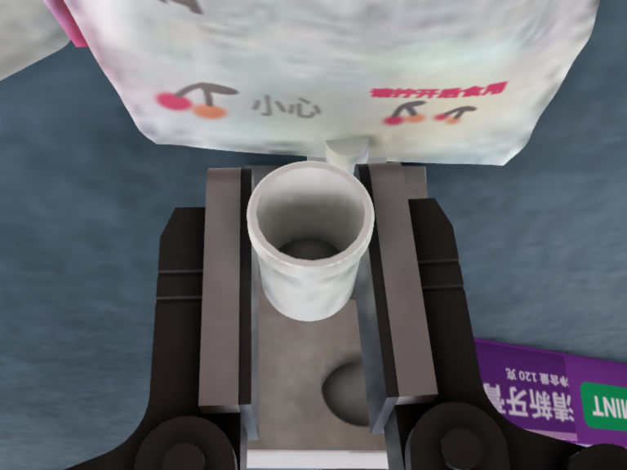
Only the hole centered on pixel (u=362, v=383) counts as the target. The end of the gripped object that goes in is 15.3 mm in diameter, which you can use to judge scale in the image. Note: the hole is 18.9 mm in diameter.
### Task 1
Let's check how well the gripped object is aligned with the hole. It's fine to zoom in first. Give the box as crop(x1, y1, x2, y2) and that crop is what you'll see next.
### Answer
crop(110, 120, 460, 470)
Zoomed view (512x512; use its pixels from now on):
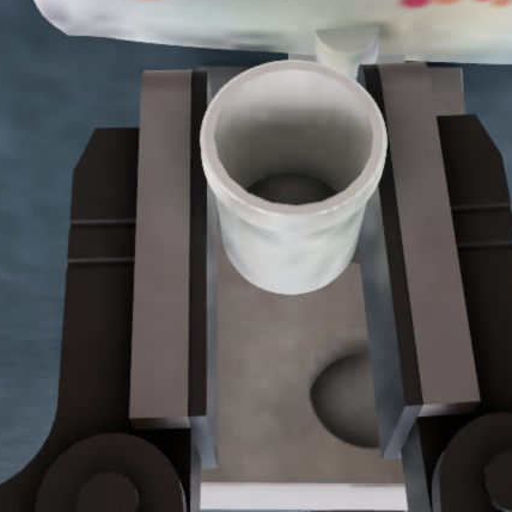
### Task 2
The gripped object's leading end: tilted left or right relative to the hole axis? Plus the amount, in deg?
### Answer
1.2° left
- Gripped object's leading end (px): [289, 237]
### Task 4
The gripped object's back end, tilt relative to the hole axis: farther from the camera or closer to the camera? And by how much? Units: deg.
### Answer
1.2° farther
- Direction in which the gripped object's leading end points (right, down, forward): [-0.02, 0.49, 0.87]
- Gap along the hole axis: 52 mm
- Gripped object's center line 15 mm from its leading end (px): [292, 170]
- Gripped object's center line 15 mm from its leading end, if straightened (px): [289, 173]
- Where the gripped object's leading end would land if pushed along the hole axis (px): [291, 378]
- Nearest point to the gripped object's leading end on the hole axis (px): [399, 247]
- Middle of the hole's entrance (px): [370, 385]
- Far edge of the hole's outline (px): [374, 327]
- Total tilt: 1.7°
